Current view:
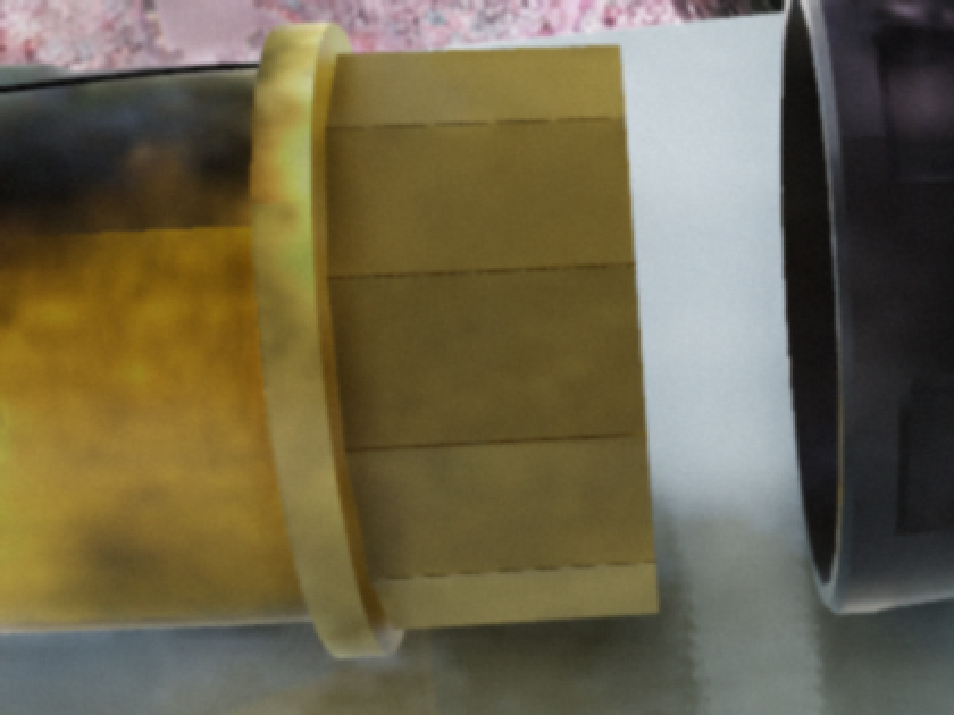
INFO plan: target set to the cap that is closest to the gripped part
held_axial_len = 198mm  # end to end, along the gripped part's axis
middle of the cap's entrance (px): [807, 299]
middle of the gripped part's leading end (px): [640, 333]
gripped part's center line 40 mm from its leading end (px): [137, 358]
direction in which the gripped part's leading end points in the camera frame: [0.99, -0.07, 0.11]
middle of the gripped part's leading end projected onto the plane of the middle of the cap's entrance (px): [807, 325]
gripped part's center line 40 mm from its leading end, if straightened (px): [137, 358]
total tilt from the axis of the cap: 0 deg
